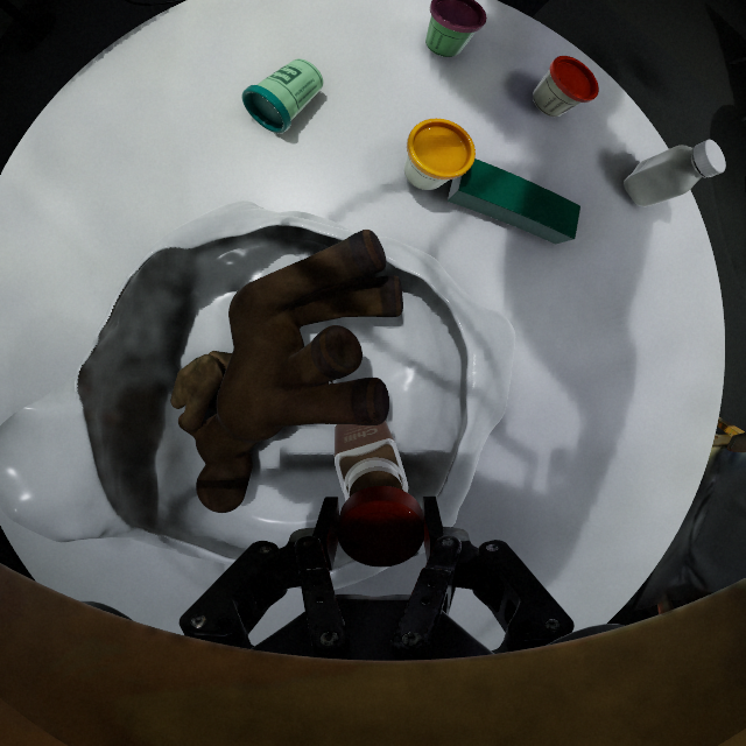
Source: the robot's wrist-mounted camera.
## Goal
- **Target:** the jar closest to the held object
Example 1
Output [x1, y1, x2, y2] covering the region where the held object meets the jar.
[300, 430, 440, 570]
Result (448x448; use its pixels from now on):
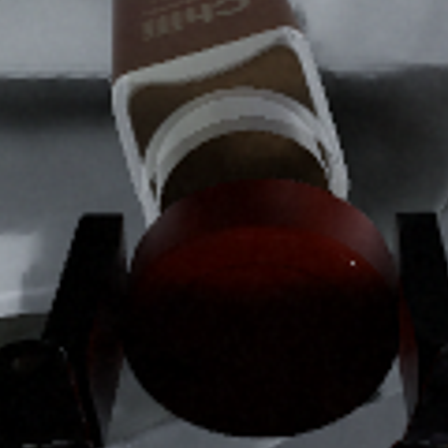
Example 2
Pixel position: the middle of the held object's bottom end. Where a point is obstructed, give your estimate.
(262,288)
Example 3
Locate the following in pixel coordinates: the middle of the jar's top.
(246,208)
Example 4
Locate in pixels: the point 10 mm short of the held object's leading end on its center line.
(260,324)
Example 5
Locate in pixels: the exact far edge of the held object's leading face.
(284,386)
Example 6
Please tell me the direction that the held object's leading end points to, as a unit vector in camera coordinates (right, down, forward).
[0.05, -0.24, 0.97]
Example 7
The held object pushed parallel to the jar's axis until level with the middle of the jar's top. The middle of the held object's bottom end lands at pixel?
(245,207)
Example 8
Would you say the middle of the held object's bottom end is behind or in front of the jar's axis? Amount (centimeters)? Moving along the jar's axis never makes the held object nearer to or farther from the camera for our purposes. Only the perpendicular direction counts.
0.0 cm
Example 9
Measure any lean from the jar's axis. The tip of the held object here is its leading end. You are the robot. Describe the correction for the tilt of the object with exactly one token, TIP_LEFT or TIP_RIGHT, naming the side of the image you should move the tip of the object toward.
TIP_LEFT
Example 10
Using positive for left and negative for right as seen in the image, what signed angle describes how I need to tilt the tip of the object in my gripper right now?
8°
